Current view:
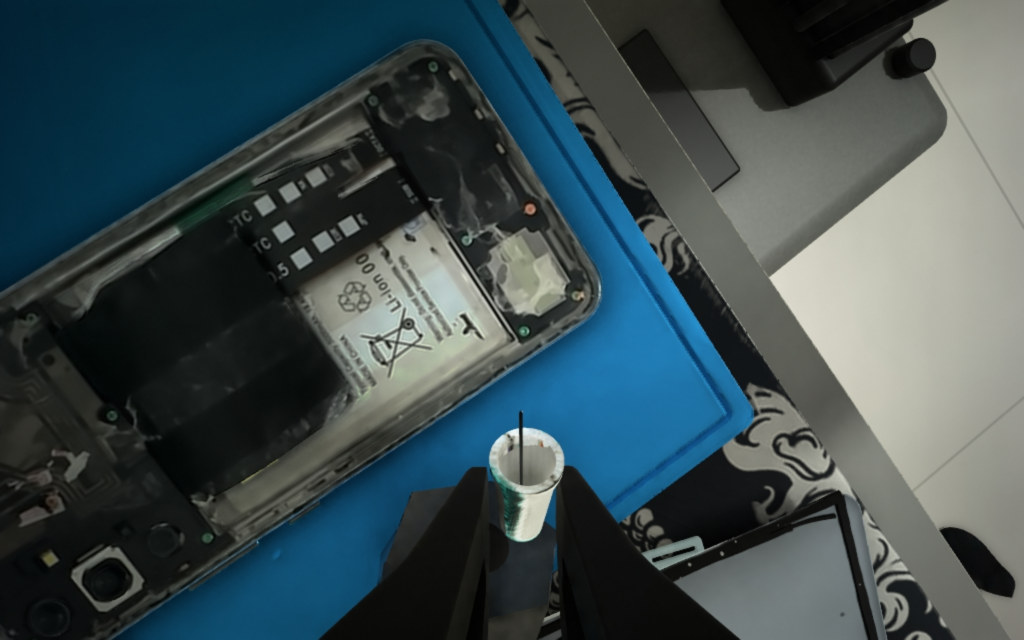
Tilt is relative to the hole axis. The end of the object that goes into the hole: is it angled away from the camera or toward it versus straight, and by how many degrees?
Away from the camera, 17°
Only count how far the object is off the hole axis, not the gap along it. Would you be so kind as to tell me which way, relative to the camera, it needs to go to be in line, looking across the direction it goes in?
Toward the camera
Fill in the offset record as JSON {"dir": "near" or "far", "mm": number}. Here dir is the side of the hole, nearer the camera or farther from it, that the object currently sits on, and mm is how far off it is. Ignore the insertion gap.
{"dir": "far", "mm": 2}
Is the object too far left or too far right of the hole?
right
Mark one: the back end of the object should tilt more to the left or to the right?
right
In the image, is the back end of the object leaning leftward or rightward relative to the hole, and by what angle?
Leftward, 7°
